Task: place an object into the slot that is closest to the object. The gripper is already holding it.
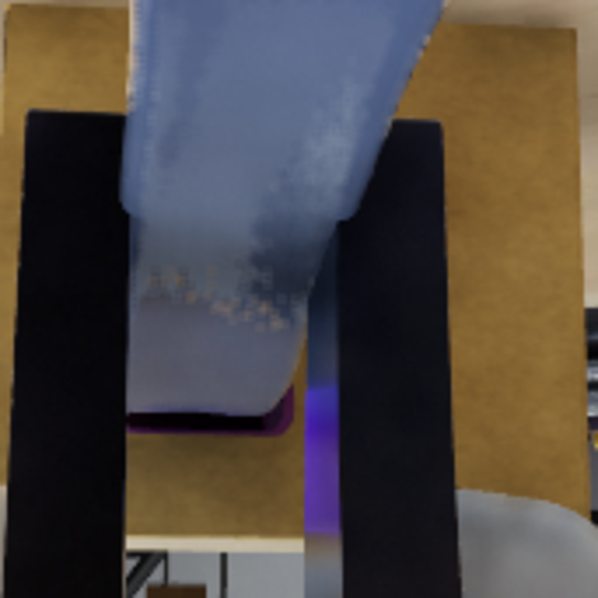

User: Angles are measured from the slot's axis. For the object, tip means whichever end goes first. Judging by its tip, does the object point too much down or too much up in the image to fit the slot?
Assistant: down

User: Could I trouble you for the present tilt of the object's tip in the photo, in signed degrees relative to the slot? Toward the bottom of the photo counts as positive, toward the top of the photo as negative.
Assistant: +5°

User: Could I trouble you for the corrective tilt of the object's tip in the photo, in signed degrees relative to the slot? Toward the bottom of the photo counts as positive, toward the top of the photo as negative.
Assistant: -5°

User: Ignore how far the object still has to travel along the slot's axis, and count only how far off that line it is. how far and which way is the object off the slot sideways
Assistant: 1.6 mm right

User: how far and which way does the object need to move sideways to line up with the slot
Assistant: 1.6 mm left

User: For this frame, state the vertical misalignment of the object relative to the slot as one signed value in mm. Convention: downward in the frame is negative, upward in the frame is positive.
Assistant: -2.5 mm

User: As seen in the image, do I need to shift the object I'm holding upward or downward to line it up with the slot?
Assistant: upward

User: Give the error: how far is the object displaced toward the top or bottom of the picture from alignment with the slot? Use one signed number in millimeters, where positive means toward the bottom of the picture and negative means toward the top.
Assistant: +2.5 mm
